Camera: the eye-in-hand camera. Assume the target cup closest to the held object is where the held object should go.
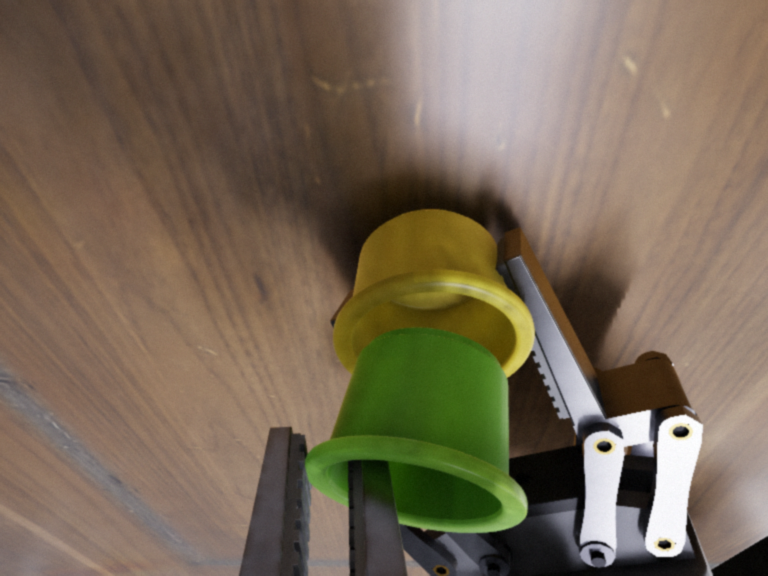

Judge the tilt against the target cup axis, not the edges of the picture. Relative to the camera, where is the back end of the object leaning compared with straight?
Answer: Away from the camera
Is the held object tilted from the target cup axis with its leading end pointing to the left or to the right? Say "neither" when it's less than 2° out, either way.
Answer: Right
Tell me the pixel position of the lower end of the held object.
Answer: (432, 366)
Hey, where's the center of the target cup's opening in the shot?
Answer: (432, 348)
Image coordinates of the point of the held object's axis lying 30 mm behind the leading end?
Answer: (414, 478)
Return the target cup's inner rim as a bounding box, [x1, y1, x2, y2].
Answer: [351, 293, 516, 391]
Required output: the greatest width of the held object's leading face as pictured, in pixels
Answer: 138 px
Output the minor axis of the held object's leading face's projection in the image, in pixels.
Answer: 69 px
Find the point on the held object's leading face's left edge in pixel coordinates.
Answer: (366, 358)
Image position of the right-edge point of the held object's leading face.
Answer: (502, 374)
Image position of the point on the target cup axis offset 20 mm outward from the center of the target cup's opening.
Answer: (436, 414)
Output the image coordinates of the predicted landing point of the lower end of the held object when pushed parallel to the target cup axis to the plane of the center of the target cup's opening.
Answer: (431, 347)
